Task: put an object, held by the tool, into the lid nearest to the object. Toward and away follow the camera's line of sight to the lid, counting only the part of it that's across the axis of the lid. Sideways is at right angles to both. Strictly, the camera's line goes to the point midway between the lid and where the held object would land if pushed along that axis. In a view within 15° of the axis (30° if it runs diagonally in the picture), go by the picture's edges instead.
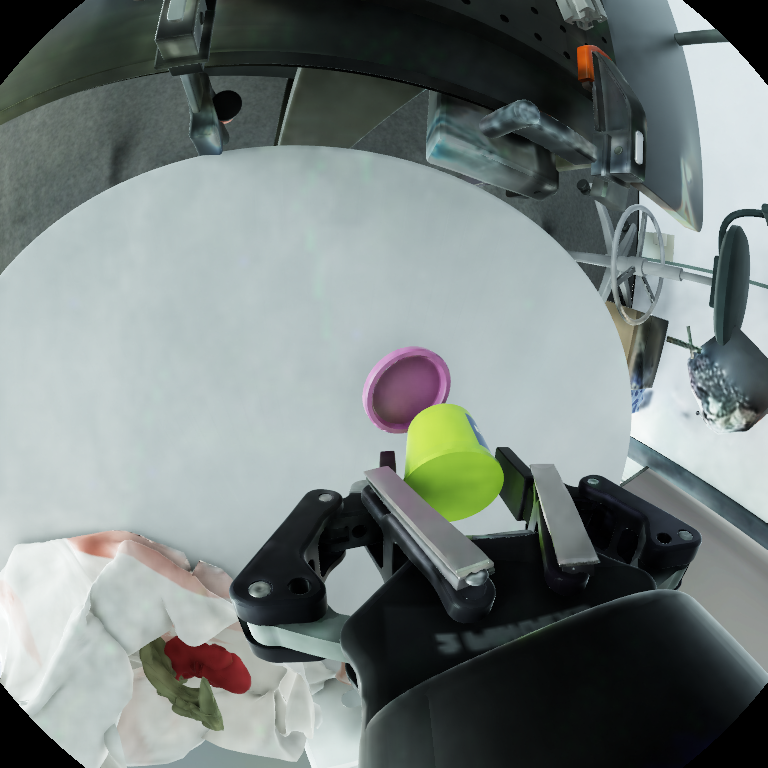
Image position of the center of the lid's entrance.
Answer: [410, 393]
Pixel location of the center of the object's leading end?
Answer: [441, 430]
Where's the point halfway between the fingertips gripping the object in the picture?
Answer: [443, 465]
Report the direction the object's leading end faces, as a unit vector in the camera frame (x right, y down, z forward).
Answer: [-0.01, -0.45, 0.89]
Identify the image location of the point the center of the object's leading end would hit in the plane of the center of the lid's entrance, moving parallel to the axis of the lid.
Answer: [434, 423]
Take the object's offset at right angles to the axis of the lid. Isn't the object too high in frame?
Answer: No
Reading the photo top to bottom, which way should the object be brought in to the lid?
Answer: Toward the top
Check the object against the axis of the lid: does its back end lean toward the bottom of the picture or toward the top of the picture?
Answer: Down
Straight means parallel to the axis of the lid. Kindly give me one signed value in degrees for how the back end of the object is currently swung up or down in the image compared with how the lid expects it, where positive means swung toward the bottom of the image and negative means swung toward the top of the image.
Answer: +18°
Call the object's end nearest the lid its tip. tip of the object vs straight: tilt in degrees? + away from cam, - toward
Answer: +10°
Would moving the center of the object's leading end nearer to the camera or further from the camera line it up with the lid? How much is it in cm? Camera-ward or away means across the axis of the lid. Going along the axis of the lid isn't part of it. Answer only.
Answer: 2.6 cm nearer
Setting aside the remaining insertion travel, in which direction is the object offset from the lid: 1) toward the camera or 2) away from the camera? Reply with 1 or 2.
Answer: 2
